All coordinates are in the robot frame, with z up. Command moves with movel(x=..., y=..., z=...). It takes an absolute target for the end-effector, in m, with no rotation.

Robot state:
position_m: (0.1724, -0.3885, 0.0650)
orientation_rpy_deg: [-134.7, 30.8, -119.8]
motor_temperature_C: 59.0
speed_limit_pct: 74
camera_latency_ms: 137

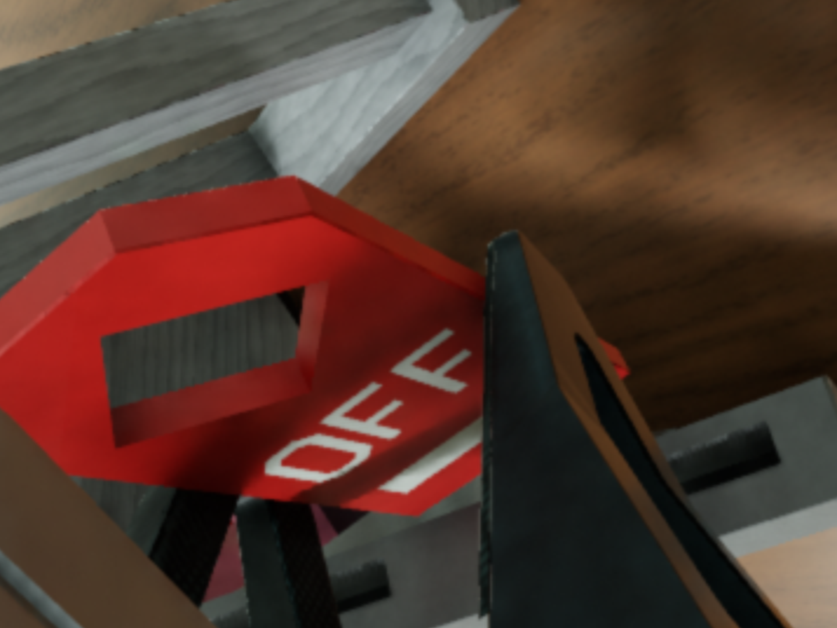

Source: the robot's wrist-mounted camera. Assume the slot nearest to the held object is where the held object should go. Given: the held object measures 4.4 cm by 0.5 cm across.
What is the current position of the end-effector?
(0.1724, -0.3885, 0.0650)
